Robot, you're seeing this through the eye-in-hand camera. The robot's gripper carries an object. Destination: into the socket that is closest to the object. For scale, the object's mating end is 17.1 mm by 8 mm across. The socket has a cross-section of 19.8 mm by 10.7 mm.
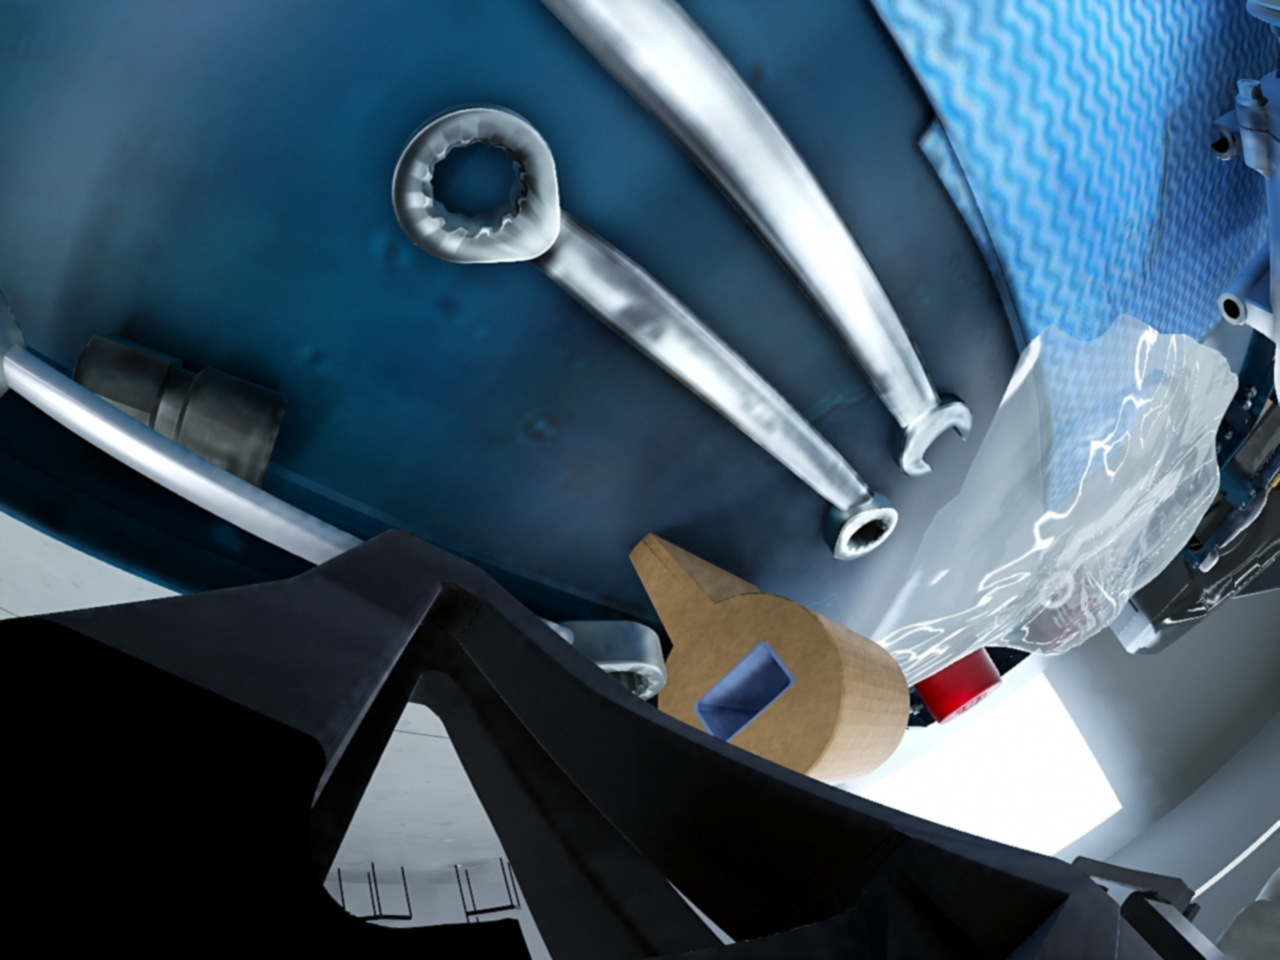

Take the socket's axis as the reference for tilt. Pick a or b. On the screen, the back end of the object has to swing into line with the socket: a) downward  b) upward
a

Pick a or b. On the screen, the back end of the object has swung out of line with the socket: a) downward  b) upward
b

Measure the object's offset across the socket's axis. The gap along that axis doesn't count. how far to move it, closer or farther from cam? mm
closer, 4.6 mm

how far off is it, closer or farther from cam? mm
farther, 4.6 mm

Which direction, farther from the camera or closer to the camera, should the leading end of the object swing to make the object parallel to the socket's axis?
Farther

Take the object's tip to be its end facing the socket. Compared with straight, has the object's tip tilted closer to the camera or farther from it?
Closer to the camera.

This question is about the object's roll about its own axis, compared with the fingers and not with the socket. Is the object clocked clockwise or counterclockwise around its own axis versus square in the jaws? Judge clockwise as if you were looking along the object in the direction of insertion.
Clockwise

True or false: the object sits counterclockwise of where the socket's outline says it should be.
False.

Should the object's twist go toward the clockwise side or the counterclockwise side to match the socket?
counterclockwise

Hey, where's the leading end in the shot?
(648,678)

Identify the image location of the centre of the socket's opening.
(741,694)

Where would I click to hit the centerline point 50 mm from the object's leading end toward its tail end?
(365,574)

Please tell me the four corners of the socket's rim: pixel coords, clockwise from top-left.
(695,705), (762,642), (792,682), (720,745)

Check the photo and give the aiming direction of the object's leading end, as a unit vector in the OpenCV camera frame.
[0.72, 0.44, 0.54]

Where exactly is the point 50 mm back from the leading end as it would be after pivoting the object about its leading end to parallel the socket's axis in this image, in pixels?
(372,606)
